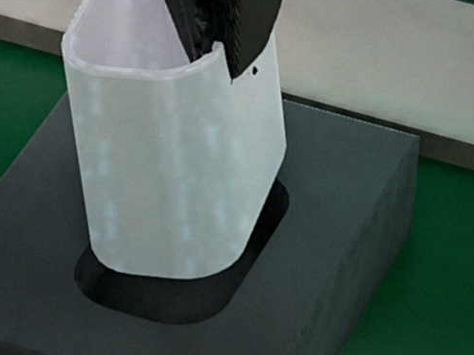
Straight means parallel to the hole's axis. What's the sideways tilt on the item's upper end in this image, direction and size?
Left, 8°

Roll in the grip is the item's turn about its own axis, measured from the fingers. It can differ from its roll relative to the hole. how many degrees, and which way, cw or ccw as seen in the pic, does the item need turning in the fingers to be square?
7° cw

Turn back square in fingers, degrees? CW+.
+7°

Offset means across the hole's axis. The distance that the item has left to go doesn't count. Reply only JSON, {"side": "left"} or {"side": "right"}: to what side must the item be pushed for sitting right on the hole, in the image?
{"side": "left"}

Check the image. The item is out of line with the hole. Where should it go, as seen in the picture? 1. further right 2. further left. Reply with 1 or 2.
2

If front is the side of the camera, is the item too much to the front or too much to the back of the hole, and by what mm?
Too much to the back, 5.8 mm.

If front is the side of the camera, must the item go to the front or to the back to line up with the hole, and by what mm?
To the front, 5.8 mm.

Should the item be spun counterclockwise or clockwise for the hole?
Clockwise

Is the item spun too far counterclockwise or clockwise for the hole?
Counterclockwise

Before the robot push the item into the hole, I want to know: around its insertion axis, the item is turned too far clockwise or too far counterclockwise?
Too far counterclockwise

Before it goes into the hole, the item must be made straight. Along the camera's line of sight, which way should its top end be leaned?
Toward the camera

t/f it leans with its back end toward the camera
false

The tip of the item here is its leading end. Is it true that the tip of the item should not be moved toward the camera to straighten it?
Yes
